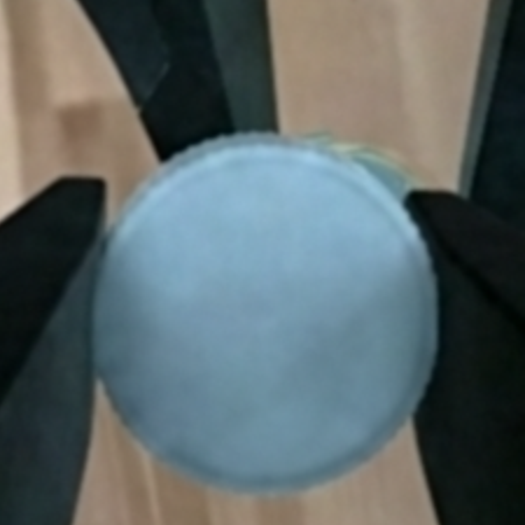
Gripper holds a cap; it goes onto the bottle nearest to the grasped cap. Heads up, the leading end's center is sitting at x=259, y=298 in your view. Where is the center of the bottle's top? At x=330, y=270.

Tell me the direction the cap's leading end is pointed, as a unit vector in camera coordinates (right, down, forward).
[-0.03, 0.01, 1.00]

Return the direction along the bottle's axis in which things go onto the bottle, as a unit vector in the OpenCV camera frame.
[0.18, 0.15, 0.97]

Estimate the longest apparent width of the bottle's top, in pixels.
265

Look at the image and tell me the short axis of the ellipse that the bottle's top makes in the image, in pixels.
251

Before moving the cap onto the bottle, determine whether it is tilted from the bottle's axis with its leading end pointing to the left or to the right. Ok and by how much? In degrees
12.0 degrees left

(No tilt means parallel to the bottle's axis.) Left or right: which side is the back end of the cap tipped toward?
Right

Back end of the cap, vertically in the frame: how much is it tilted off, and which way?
8.0°, down

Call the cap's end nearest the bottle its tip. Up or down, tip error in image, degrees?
Up 8.0°

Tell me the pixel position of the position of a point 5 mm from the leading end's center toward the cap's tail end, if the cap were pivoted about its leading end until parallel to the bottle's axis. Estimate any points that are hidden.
x=250, y=305

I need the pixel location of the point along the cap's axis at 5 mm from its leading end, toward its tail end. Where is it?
x=264, y=315

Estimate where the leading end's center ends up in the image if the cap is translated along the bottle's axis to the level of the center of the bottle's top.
x=282, y=281

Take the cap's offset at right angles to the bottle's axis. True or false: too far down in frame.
True

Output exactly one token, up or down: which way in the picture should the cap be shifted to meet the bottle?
up

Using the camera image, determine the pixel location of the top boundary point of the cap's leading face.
x=260, y=130

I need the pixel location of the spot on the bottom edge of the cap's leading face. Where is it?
x=259, y=466

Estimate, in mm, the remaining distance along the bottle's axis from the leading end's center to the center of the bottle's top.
Hard to tell from nearly end-on: about 6 to 19 mm. A look from the side would help.

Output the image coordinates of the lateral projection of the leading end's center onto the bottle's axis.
x=315, y=286
